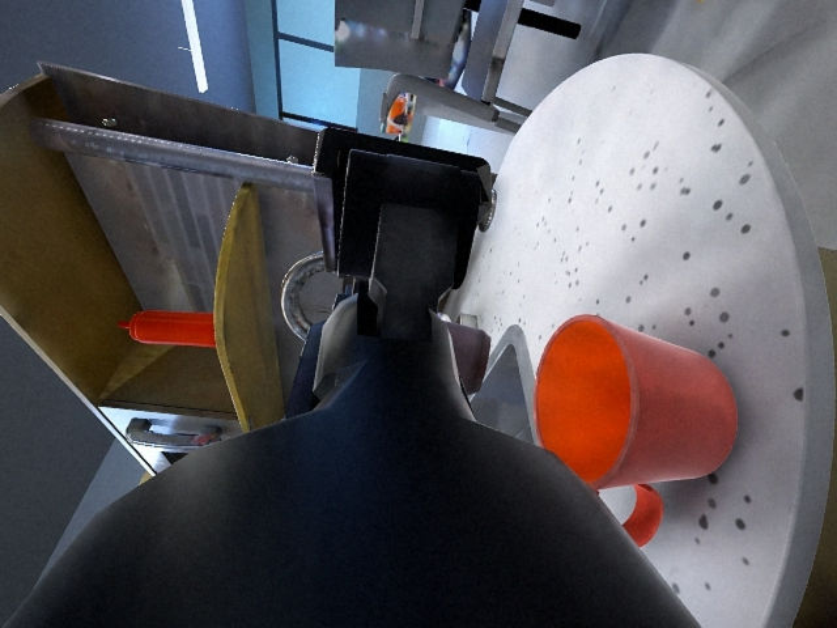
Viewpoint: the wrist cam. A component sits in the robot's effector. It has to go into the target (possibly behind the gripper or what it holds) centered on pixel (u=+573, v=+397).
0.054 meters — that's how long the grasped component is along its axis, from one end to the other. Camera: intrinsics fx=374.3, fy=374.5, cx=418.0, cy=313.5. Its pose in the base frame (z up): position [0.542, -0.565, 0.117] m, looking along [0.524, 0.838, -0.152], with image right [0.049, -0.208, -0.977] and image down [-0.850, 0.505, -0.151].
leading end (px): (484, 364)
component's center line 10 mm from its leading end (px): (460, 358)
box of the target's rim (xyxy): [535, 320, 629, 483]
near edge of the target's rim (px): (629, 408)
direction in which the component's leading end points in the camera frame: [0.97, 0.23, -0.11]
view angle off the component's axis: 85°
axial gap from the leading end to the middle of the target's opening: 22.8 mm
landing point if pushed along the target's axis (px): (535, 371)
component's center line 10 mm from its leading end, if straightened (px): (460, 361)
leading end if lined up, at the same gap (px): (510, 389)

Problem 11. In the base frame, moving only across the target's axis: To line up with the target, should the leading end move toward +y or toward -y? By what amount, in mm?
-y, 22.8 mm

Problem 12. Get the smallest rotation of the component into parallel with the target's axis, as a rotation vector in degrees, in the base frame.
[10, -12, 0]

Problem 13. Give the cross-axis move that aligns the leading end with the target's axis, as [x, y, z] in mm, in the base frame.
[-18.7, -22.8, 0.0]

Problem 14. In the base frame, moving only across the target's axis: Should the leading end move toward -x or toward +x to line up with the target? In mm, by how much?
-x, 18.7 mm

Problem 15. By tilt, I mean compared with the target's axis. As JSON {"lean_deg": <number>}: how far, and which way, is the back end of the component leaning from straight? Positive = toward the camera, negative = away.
{"lean_deg": -14}

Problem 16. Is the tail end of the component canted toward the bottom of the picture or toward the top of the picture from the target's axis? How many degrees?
up, 7°

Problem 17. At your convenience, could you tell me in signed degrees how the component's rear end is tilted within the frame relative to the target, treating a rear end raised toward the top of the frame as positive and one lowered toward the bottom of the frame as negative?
+7°

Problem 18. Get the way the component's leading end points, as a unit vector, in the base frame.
[-0.20, -0.18, -0.96]

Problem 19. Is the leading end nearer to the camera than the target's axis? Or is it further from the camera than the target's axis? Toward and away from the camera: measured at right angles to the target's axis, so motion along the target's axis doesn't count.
further

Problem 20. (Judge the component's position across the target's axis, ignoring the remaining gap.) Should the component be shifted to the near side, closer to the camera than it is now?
Yes
